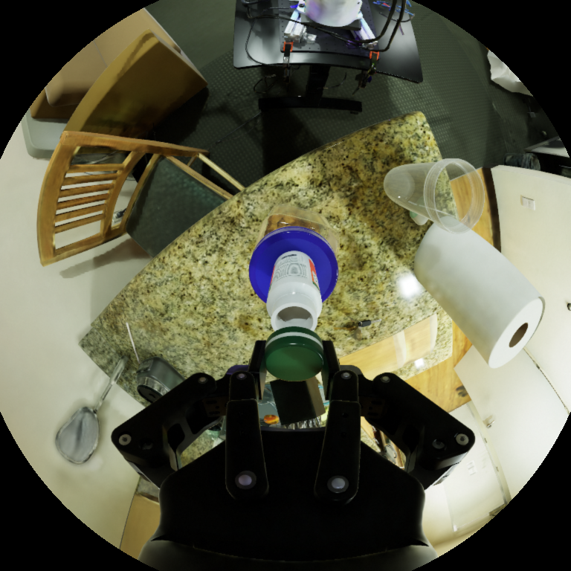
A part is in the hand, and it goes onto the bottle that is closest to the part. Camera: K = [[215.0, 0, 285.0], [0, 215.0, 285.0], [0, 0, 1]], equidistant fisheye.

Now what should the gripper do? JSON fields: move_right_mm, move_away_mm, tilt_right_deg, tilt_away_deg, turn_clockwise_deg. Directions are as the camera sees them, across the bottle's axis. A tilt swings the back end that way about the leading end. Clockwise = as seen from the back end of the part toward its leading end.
{"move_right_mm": -0.1, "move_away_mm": 5.2, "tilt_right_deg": 1, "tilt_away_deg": -2, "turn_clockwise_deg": 0}
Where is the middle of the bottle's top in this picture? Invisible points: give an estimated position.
(294, 322)
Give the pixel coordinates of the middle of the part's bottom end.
(294, 347)
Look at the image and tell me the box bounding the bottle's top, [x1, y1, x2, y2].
[271, 302, 317, 339]
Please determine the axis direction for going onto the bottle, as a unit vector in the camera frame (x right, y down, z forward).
[0.04, -0.48, 0.88]
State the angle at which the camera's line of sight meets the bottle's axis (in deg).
38.2°
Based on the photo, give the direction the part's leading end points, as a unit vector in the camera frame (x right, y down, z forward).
[0.05, -0.50, 0.87]
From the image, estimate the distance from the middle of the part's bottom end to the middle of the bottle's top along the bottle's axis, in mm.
34.6 mm
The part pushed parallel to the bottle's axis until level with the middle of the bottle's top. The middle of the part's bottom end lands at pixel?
(294, 317)
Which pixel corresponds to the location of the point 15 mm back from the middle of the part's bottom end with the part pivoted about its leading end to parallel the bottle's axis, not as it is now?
(294, 364)
